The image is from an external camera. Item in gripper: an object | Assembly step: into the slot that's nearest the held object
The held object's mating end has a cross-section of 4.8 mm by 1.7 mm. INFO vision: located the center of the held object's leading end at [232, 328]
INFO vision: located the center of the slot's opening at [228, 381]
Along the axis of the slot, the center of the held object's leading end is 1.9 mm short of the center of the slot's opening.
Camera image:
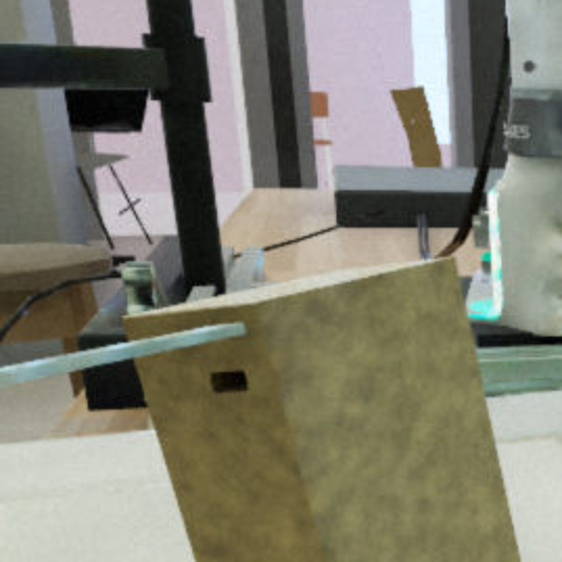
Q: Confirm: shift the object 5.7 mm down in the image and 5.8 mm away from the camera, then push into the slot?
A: Yes. It's already straight, so go ahead.
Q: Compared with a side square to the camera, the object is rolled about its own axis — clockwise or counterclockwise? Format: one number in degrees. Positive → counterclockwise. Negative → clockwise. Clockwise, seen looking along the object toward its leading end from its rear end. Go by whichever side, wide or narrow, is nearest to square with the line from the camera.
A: -6
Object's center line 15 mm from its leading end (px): [113, 357]
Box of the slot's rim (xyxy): [210, 370, 247, 393]
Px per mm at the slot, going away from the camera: 6.1
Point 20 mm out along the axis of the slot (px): [71, 430]
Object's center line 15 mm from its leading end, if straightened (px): [114, 358]
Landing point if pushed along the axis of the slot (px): [245, 325]
